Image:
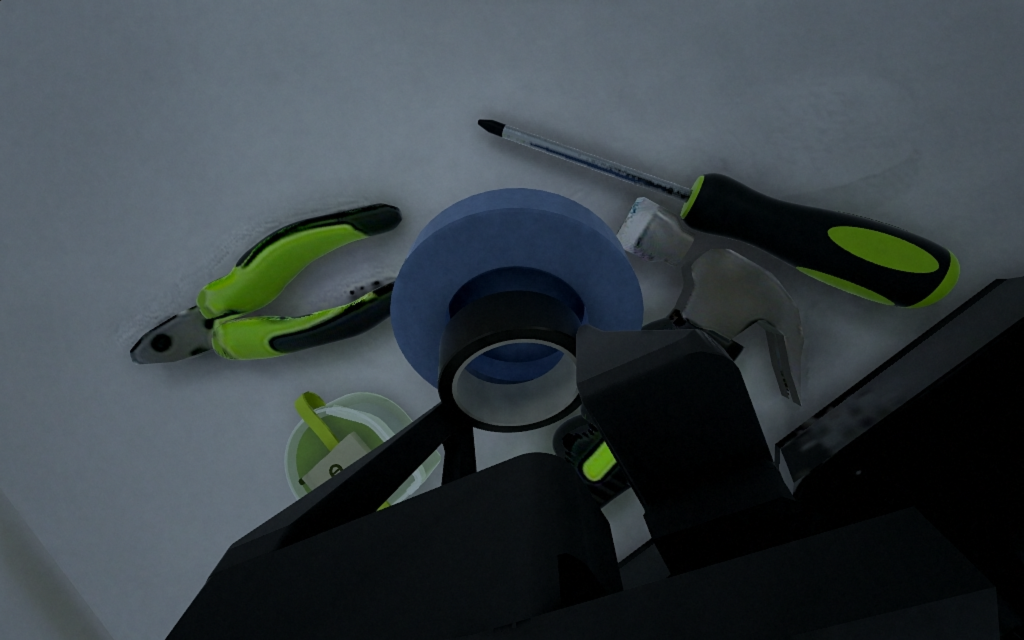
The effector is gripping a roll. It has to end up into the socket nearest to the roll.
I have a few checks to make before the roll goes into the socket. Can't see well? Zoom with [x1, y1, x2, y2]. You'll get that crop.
[400, 160, 680, 440]
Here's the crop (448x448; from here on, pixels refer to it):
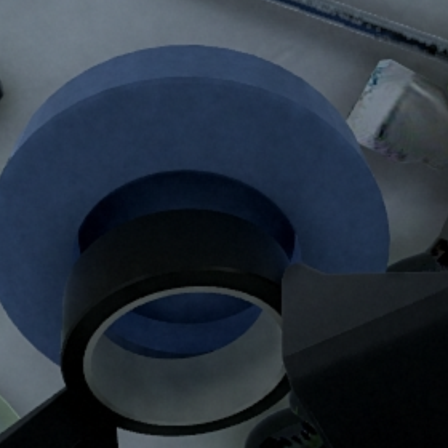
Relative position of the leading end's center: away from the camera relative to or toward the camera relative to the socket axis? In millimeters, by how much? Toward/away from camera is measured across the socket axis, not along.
3.5 mm away
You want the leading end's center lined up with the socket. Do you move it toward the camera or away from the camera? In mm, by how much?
3.5 mm toward
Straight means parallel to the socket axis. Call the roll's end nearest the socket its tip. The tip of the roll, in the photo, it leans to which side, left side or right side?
left
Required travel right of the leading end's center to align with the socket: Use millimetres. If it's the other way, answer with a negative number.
1.3
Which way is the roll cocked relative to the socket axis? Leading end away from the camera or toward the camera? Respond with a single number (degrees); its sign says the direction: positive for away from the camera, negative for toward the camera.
-4
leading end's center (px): (179, 300)
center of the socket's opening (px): (186, 271)
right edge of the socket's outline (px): (300, 273)
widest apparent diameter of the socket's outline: 230 px
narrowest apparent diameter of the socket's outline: 182 px
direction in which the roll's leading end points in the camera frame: [-0.10, -0.65, 0.76]
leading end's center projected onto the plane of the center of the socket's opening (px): (180, 283)
